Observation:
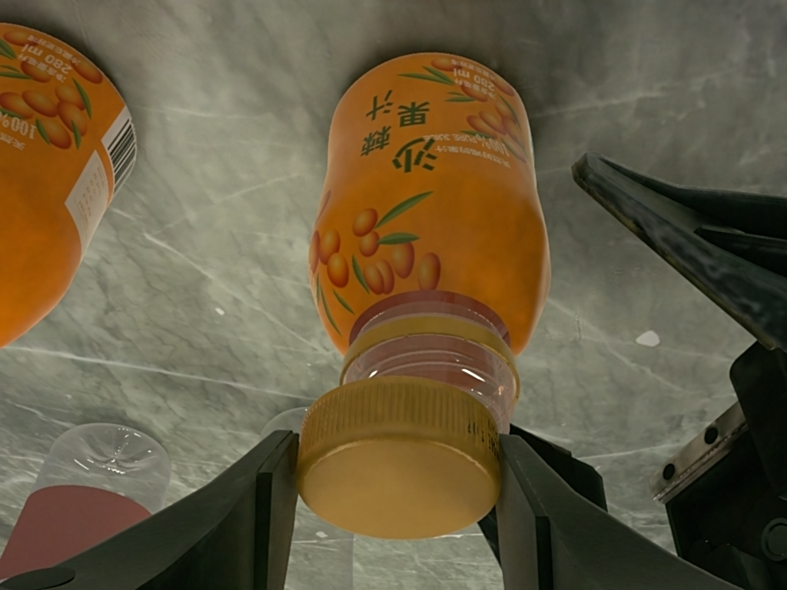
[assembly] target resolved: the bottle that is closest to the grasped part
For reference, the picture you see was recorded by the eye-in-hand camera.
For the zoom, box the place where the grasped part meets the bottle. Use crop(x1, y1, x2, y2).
crop(200, 180, 610, 590)
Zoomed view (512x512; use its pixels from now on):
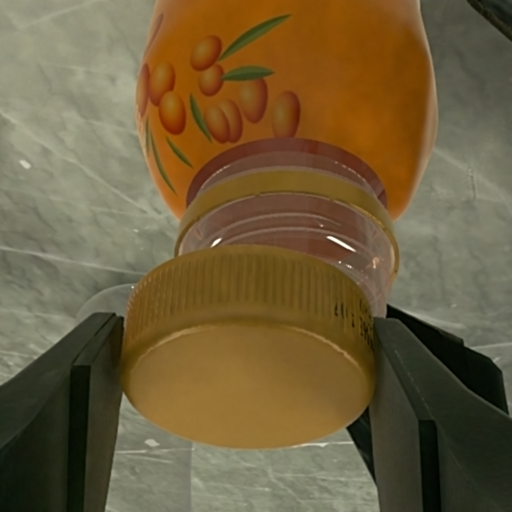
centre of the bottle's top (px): (285, 313)
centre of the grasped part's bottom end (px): (249, 322)
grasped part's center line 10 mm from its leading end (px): (247, 375)
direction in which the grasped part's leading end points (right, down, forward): [0.04, -0.69, 0.72]
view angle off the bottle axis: 56°
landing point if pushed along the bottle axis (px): (249, 299)
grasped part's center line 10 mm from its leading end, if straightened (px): (247, 376)
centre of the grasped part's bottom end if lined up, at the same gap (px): (285, 336)
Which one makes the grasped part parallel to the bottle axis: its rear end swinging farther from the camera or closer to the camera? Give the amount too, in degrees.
1° farther
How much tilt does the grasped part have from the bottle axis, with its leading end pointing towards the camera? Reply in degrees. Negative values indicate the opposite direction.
-1
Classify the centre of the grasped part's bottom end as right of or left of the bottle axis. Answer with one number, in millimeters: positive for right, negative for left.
-6.1
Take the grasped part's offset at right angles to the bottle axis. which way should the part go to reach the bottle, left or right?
right
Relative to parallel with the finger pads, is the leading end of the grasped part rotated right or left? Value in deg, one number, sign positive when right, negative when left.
0
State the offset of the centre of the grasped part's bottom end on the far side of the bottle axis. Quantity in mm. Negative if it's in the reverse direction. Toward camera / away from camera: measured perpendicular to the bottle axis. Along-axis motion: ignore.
-4.1
